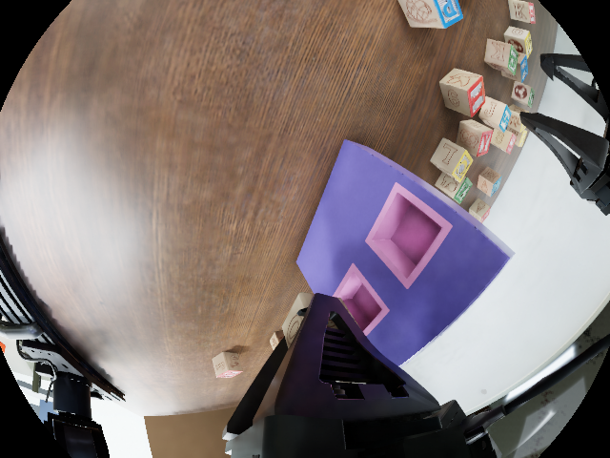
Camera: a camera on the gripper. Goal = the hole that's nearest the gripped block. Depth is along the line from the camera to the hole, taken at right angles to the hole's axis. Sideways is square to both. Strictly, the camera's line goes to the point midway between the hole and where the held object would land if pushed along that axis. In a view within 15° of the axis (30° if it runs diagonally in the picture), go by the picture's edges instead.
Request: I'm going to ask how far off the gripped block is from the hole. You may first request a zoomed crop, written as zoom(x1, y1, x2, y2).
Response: zoom(260, 210, 440, 390)
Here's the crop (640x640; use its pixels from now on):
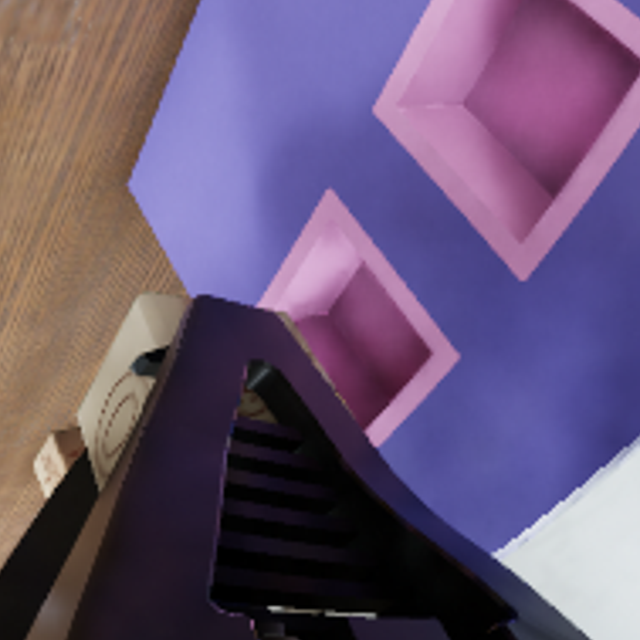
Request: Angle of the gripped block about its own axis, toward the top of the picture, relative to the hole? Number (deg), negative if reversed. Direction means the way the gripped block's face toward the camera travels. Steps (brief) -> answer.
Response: Across its leading end, its midline runs from [254, 373] to [322, 498]
Matched to the hole, that would run from [261, 363] to [313, 508]
So it's rolled about 11° toward the top of the picture
Final answer: 11
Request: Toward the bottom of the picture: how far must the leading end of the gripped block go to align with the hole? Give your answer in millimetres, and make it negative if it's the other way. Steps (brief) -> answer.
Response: Leading end at [286, 432], hole at [338, 339]
Gap along the axis ≈ 15.2 mm
Pushed straight in, it lands at [351, 410]
Its miss has a component of 71.6 px toward the bottom of the picture
Scale that way ≈ 5.42 px/mm
Offset = 71.6 / 5.42 = 13.2 mm
Final answer: -13.2
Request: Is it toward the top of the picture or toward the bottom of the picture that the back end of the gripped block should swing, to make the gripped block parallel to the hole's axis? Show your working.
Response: Leading end at [286, 432]
20 mm back along its center line: [183, 427]
If it were straight, that would be at [185, 462]
The difference has a component of 34.1 px toward the top of the picture
At about 6.24 px/mm, that's 34.1 / 6.24 = 5.5 mm
Its back end leans asin(5.5 / 20) = 16° that way, so its leading end points toward the bottom of the picture
Final answer: Down
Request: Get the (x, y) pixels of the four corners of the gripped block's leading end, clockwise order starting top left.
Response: [292, 311], [372, 435], [277, 552], [218, 428]
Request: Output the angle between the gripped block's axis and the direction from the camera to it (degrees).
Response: 53 deg
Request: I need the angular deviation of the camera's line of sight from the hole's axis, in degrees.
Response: 49 deg
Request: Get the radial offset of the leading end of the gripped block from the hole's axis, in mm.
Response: 13.4 mm
